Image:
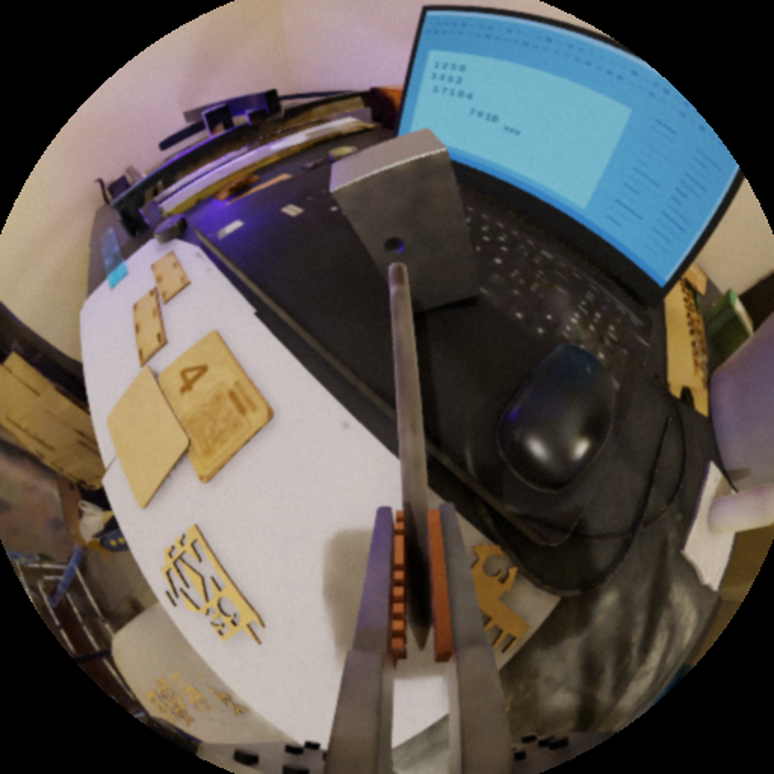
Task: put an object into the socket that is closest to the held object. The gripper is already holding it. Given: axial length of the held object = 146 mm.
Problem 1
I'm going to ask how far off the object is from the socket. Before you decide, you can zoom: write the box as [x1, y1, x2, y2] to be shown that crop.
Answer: [330, 200, 490, 360]
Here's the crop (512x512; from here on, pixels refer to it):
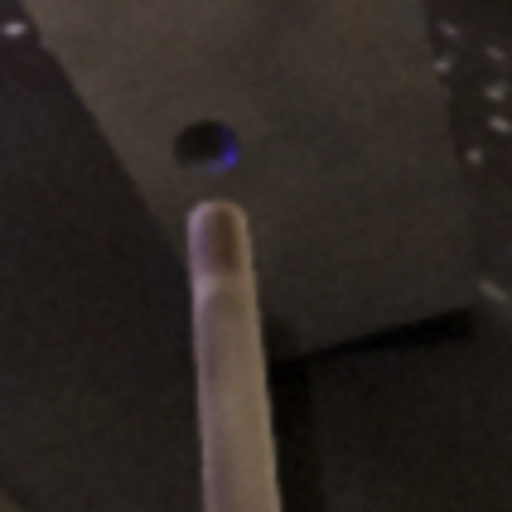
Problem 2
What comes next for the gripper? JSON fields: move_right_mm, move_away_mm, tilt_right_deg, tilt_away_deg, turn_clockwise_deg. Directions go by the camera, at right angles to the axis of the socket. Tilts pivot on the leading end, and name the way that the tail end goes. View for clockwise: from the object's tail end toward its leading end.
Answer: {"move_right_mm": 0.7, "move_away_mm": 0.1, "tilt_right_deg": 4, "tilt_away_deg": 0, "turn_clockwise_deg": 0}
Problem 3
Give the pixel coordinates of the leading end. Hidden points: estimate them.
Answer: (216, 221)
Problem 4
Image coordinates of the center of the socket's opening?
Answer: (206, 148)
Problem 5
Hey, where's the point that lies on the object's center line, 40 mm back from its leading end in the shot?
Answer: (238, 460)
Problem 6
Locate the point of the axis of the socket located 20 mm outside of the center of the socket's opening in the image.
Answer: (225, 236)
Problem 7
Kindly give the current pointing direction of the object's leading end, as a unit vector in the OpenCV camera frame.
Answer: [-0.04, -0.91, 0.40]
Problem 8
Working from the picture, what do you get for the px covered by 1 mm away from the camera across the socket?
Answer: 5.0
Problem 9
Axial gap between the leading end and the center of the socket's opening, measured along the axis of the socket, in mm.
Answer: 17 mm
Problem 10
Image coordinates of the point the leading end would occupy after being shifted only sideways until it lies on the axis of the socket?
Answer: (221, 221)
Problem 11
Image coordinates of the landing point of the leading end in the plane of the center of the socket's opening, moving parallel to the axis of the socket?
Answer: (202, 149)
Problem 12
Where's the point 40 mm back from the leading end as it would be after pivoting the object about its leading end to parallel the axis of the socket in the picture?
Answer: (262, 458)
